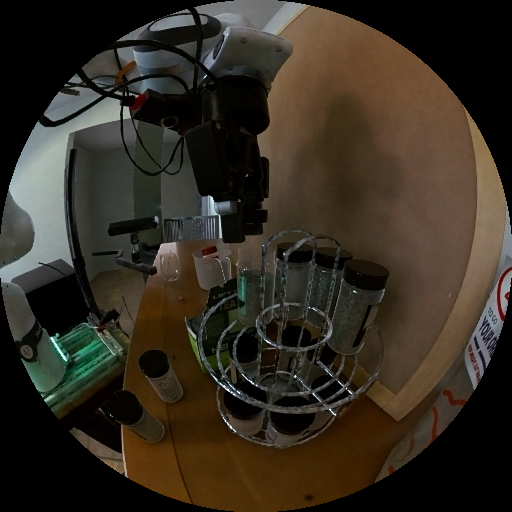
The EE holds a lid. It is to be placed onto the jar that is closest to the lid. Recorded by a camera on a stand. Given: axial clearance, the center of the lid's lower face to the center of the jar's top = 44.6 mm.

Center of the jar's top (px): (256, 262)
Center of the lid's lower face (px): (246, 221)
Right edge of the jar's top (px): (276, 262)
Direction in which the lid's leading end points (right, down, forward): [-0.03, 0.95, 0.30]
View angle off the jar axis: 71°
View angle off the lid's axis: 84°
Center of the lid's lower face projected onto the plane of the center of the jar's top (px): (246, 261)
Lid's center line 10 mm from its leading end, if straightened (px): (246, 211)
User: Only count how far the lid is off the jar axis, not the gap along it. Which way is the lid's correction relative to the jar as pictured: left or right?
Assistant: Right
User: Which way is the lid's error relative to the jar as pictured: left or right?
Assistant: Left
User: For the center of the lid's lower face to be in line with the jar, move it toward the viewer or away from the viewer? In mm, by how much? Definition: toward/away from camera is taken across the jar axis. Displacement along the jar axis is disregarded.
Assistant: Hard to tell from this view: probably between 5.0 mm toward and 9.0 mm away. A closer look or another angle would help.
